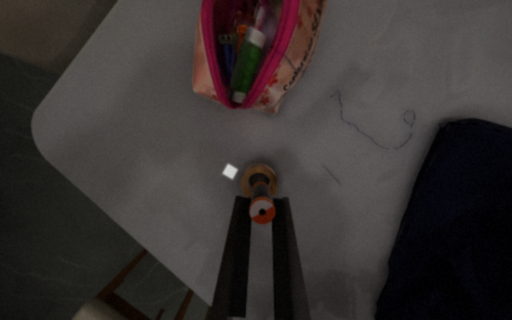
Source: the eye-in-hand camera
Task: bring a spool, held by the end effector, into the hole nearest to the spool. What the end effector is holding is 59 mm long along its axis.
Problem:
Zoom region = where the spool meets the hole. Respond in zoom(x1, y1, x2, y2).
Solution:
zoom(220, 140, 320, 240)
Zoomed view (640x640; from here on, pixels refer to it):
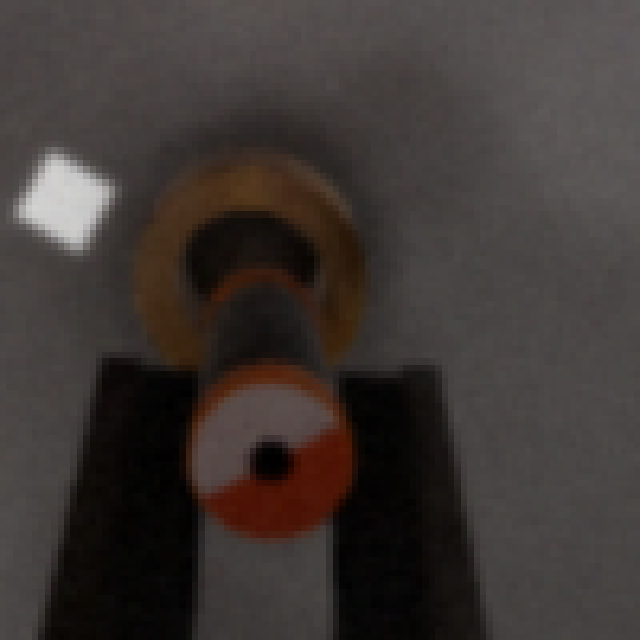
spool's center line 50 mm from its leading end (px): (269, 432)

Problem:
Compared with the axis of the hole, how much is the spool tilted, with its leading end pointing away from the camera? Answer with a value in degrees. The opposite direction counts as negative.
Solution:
6

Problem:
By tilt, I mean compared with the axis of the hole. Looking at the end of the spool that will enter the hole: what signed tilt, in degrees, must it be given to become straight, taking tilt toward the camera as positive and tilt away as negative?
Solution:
6°
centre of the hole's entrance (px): (249, 284)
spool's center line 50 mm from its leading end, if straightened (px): (257, 474)

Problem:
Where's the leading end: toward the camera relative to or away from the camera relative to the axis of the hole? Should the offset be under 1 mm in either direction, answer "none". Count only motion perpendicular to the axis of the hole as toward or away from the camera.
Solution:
toward
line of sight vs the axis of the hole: 18°
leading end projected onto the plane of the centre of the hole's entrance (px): (261, 272)
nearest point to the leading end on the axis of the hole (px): (246, 336)
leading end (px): (260, 321)
